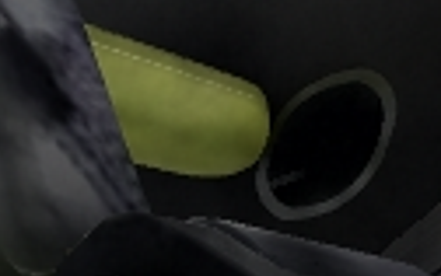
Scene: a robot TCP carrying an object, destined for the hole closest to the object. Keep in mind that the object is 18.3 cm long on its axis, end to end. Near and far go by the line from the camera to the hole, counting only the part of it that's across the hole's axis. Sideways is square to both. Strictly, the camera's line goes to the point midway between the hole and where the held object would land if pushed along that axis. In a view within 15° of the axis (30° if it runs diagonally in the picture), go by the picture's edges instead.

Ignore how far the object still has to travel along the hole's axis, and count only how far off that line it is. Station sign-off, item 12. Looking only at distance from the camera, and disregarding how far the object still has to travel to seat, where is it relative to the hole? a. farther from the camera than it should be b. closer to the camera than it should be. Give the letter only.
a
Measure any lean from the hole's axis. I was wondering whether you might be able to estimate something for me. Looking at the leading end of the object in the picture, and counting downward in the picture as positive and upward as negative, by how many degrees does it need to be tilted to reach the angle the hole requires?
-22°
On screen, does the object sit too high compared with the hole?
Yes
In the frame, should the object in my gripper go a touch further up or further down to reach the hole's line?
down
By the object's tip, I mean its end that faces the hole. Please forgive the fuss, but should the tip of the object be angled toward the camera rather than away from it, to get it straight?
No
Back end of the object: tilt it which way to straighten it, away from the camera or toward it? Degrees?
Toward the camera, 5°
